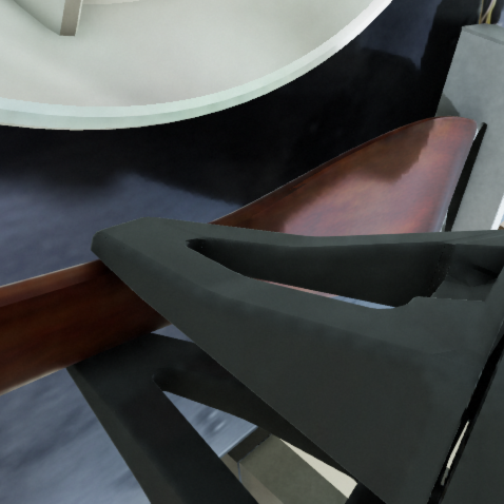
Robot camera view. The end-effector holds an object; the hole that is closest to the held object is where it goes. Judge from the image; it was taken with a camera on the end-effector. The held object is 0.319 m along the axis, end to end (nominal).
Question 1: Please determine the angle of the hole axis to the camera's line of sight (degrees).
22.6 degrees

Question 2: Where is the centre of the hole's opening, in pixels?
[452, 197]

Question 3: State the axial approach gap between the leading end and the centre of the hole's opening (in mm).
1.1 mm

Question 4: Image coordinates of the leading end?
[453, 192]

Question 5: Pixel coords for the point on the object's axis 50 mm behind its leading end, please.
[408, 208]

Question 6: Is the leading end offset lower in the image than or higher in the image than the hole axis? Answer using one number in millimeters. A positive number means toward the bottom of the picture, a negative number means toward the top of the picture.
-3.0

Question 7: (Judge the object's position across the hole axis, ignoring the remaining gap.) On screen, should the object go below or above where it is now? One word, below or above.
below

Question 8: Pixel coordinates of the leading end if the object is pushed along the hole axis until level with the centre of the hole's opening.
[454, 191]

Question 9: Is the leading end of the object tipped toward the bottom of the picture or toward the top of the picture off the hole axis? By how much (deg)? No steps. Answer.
down, 8.7 degrees

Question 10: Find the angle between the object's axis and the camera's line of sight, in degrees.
21.6 degrees

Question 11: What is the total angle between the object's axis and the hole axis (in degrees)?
10.4 degrees
